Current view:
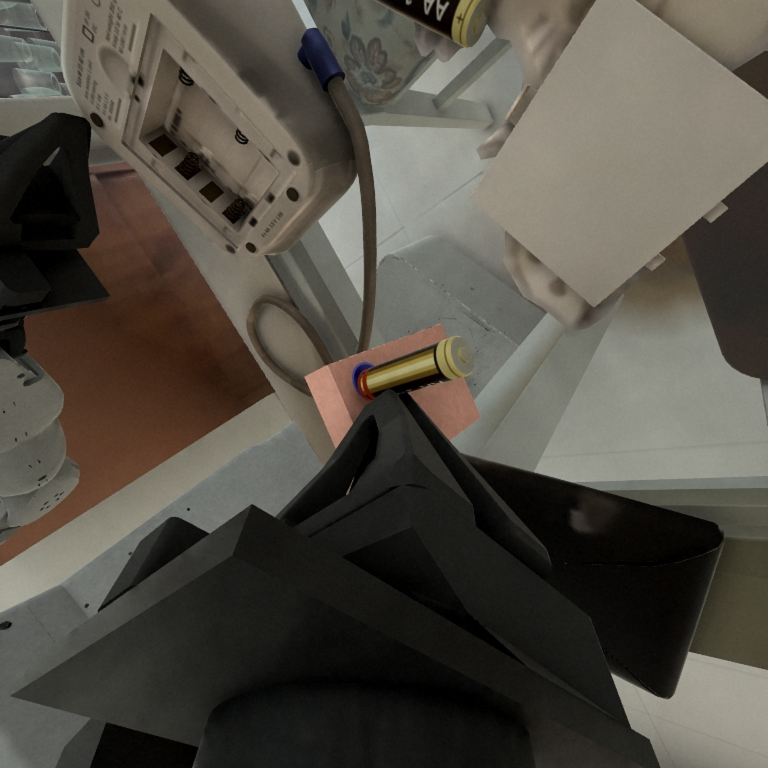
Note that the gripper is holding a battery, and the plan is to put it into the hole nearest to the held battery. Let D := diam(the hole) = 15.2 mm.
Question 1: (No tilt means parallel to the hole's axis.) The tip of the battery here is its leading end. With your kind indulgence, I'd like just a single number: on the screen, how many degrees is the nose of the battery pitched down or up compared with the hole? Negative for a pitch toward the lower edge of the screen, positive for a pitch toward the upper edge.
+2°
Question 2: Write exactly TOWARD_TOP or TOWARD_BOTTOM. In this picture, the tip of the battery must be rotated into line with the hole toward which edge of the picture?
TOWARD_BOTTOM
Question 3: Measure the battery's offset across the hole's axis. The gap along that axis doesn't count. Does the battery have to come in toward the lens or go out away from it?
out
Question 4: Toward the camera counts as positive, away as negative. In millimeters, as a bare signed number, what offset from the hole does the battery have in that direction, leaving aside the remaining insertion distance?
3.2
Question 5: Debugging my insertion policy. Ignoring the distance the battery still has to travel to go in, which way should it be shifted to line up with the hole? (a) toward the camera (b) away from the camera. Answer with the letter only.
b
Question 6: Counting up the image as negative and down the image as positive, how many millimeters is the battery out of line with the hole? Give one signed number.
+2.2 mm
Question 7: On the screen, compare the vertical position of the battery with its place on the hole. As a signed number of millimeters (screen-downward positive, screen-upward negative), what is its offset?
+2.2 mm
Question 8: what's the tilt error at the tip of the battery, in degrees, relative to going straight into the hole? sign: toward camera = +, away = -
+2°
